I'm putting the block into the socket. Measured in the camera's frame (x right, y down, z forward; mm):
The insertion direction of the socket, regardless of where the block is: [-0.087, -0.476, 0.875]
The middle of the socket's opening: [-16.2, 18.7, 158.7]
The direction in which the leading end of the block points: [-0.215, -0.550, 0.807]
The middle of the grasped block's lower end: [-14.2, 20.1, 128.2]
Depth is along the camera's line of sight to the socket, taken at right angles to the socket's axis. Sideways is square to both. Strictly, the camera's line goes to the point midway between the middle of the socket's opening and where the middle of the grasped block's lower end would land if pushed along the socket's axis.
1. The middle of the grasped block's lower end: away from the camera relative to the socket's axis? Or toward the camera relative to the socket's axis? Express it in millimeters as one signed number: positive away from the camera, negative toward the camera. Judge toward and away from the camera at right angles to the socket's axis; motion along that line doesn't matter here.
-13.3
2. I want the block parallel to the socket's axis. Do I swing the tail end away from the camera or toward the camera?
Toward
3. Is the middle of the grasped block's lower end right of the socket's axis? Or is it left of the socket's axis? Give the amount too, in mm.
Left, 1.1 mm
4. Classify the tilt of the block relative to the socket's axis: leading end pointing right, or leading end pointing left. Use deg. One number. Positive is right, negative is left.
-8
